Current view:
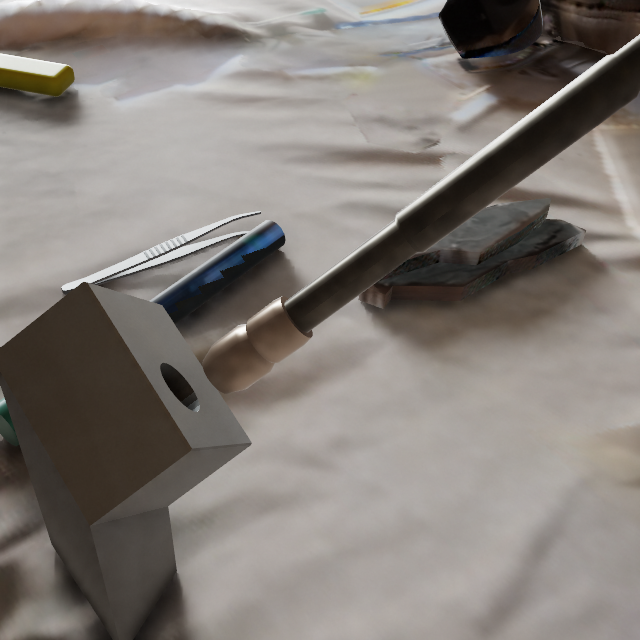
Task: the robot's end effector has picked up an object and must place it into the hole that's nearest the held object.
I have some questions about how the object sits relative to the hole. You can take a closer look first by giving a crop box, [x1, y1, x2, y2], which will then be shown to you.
[130, 250, 430, 550]
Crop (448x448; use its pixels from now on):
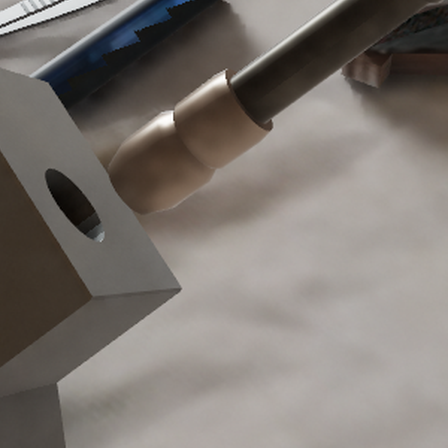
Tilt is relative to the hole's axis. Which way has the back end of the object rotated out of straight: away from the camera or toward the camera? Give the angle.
Toward the camera, 8.3°
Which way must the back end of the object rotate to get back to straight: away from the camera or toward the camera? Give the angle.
Away from the camera, 8.3°
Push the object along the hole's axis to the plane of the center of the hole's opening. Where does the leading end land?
[94, 215]
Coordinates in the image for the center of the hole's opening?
[75, 204]
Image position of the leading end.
[124, 192]
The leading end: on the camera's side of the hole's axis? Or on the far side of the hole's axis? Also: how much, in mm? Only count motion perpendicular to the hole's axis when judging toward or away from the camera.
Far side, 4.5 mm
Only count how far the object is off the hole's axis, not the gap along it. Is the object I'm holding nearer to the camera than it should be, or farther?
It's farther than it should be.
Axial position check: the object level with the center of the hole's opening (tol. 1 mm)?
No
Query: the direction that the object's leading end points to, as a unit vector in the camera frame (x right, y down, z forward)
[-0.78, 0.57, 0.27]
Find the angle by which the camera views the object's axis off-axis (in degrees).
66.0°
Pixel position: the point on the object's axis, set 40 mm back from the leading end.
[322, 45]
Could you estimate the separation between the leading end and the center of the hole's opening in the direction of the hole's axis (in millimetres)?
6.2 mm
